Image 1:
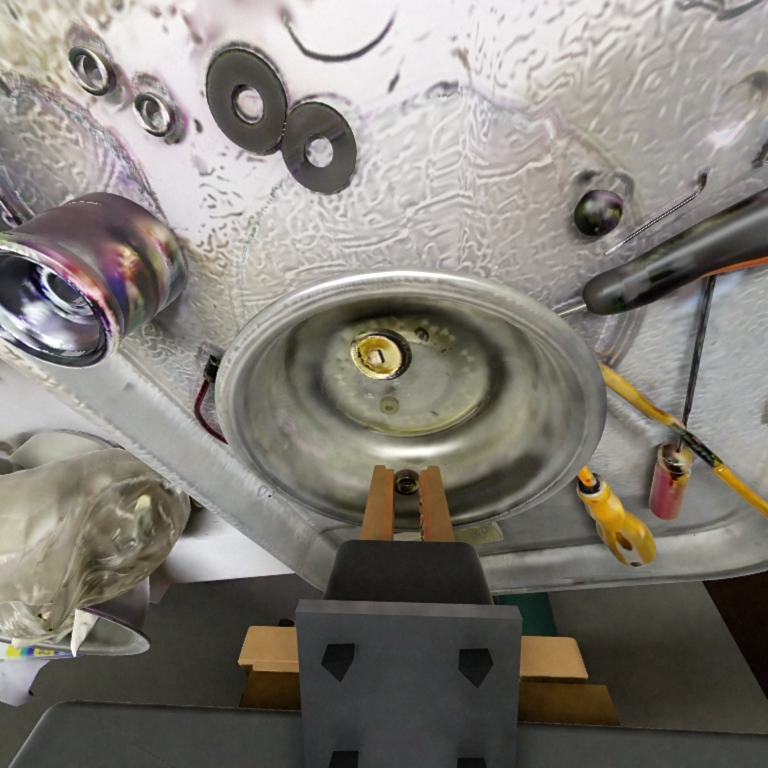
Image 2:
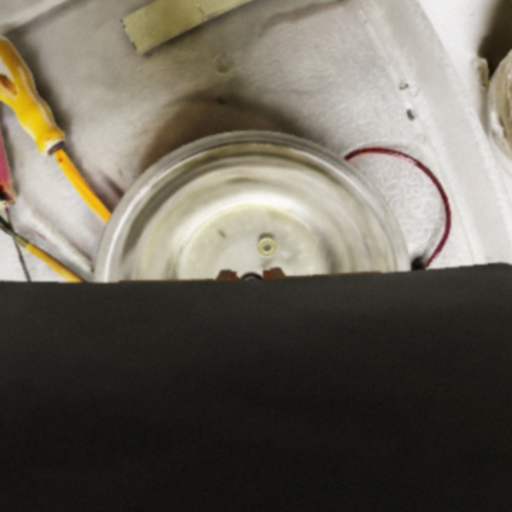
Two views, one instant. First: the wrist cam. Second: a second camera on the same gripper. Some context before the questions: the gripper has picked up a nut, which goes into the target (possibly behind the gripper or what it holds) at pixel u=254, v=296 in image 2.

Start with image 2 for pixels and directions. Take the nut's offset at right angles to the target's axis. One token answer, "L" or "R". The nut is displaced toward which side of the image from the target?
L
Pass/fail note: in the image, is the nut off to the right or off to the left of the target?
Off to the left
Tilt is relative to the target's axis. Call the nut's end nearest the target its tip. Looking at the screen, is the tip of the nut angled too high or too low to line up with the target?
Too high
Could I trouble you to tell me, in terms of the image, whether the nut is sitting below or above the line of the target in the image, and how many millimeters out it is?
Above, 6.8 mm
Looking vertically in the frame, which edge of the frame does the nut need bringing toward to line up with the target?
The bottom edge
